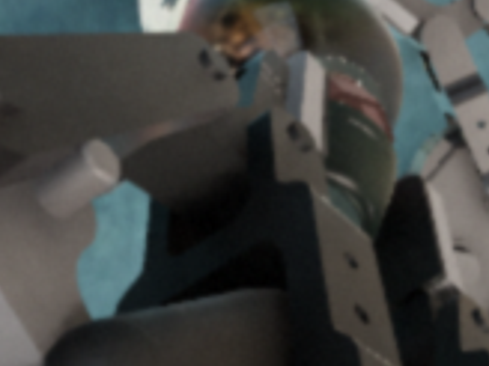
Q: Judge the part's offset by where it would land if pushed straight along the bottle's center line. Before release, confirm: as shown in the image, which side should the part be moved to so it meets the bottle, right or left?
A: Right
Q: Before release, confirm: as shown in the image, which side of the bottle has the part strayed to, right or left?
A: Left
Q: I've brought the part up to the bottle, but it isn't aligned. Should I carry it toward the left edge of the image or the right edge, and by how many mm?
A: The right edge, 8.2 mm
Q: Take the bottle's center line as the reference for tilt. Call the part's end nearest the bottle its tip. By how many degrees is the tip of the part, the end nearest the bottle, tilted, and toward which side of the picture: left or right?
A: 31° to the right
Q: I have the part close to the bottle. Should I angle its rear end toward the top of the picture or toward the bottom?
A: Top
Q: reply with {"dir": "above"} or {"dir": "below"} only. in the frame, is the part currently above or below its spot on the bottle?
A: {"dir": "above"}
